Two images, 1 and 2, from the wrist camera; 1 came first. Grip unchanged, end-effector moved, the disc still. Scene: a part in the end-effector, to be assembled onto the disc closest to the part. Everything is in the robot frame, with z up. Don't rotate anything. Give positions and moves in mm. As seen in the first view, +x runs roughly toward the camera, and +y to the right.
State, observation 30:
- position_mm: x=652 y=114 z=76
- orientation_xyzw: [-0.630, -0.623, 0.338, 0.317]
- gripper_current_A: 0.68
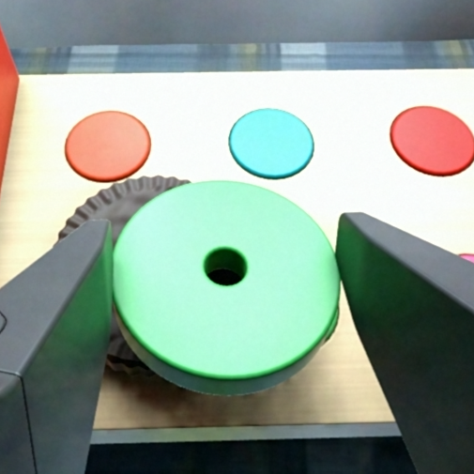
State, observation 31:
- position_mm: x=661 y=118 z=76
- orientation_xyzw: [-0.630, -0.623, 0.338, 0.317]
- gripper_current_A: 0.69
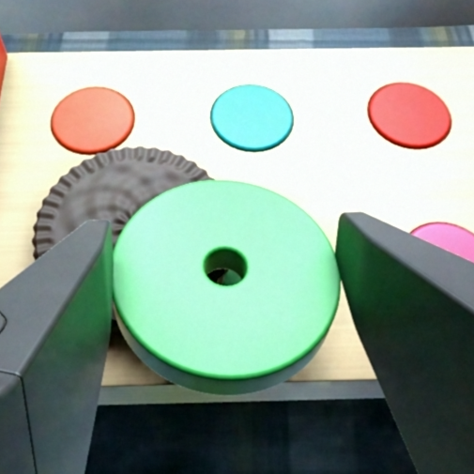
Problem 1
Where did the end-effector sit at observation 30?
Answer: x=652 y=114 z=76

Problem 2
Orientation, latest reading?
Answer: [-0.630, -0.623, 0.338, 0.317]
